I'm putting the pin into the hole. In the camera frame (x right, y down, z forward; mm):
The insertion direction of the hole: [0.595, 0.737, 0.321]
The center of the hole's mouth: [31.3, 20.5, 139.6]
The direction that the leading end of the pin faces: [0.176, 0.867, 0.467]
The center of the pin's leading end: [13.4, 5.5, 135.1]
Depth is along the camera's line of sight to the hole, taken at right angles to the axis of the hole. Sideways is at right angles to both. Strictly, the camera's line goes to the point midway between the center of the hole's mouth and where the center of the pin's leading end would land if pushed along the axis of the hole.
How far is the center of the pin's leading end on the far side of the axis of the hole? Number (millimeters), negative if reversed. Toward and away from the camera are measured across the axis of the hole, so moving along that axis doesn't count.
3
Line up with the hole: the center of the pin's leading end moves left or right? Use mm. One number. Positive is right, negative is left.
5
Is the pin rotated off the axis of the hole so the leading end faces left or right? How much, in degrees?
Left, 24.9 degrees
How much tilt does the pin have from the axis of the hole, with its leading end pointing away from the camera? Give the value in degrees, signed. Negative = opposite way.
10.1
